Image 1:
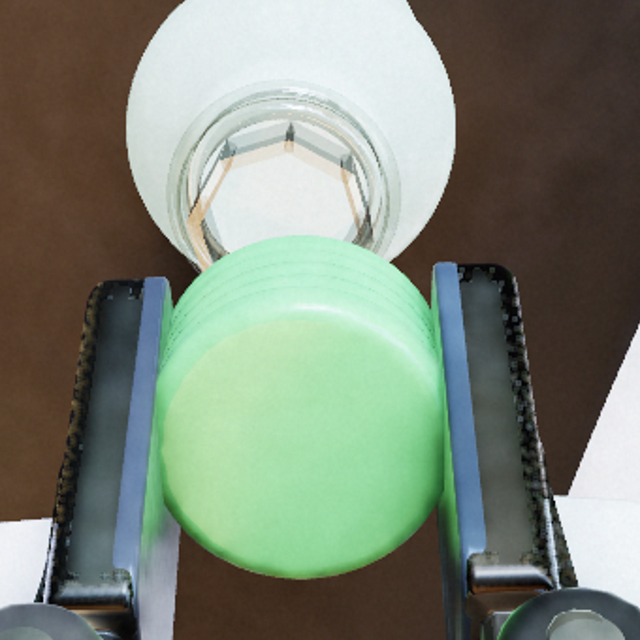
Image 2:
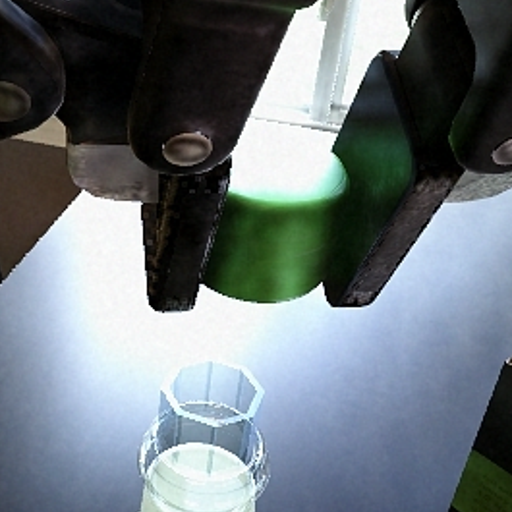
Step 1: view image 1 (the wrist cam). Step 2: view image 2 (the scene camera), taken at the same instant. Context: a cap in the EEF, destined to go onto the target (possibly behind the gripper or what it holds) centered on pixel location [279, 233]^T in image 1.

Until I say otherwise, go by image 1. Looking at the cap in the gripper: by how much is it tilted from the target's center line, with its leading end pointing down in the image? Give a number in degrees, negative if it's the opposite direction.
-6

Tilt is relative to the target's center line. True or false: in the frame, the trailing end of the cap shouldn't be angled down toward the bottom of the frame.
True

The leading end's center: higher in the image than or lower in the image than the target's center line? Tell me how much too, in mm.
Lower, 4.6 mm

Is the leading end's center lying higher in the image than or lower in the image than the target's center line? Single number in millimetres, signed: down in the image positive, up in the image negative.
4.6
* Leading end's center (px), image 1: (302, 364)
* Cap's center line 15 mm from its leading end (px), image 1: (300, 434)
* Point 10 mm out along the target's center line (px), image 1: (277, 254)
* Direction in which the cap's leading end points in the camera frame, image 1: [-0.01, -0.33, 0.94]
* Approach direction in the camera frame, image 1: [-0.01, -0.24, 0.97]
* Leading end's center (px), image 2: (253, 255)
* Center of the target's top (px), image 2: (212, 389)
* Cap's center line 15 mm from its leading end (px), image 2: (267, 178)
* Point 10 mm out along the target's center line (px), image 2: (217, 350)
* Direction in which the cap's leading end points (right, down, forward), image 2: [-0.09, 0.77, 0.63]
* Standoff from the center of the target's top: 33.9 mm
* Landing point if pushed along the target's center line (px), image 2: (231, 405)
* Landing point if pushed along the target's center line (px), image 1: (306, 274)

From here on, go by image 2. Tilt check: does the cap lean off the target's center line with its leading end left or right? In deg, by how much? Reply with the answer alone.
Left, 1°

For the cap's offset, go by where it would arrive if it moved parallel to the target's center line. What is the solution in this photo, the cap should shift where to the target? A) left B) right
A

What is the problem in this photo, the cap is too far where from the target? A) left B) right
B

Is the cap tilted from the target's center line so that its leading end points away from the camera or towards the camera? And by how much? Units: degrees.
Away, 5°
